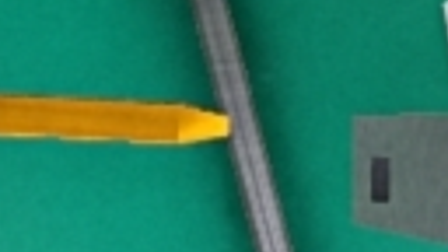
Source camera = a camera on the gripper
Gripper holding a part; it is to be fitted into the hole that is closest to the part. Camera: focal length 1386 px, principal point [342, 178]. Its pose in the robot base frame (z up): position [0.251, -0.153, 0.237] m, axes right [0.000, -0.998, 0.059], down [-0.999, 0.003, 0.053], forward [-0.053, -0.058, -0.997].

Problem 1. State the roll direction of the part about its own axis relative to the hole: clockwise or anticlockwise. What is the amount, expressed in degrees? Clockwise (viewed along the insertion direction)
Can't tell exactly from this view: probably between 16° clockwise and 25° anticlockwise. I'd look again from closer, or from another side.
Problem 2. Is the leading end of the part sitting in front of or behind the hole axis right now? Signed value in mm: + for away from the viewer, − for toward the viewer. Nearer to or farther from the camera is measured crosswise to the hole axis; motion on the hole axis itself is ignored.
4.9
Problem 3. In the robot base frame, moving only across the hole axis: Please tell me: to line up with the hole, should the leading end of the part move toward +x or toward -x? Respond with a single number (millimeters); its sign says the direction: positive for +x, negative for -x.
-6.8
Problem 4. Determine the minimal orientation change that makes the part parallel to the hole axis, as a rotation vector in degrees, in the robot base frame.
[19, -1, 3]
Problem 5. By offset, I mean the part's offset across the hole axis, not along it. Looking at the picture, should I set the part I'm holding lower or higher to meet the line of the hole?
lower
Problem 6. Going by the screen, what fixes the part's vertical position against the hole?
Bring it lower
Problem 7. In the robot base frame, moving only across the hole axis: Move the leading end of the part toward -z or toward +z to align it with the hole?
+z
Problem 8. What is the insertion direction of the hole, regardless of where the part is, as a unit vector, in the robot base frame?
[0.00, -0.95, -0.33]
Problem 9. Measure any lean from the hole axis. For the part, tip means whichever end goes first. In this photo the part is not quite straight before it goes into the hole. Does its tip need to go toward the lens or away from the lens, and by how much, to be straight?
Away from the lens, 19°
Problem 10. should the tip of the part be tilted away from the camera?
yes
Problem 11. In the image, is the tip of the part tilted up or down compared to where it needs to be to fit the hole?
down
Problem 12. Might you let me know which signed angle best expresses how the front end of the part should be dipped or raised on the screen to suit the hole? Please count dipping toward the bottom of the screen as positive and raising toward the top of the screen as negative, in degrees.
-4°
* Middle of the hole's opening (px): [380, 179]
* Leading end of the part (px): [229, 125]
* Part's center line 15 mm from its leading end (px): [107, 119]
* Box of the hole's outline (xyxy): [371, 156, 390, 204]
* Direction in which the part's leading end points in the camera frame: [1.00, 0.05, 0.06]
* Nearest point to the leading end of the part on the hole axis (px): [243, 183]
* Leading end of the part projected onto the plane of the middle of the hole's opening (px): [364, 124]
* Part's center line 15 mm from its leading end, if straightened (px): [109, 126]
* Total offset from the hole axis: 8.5 mm
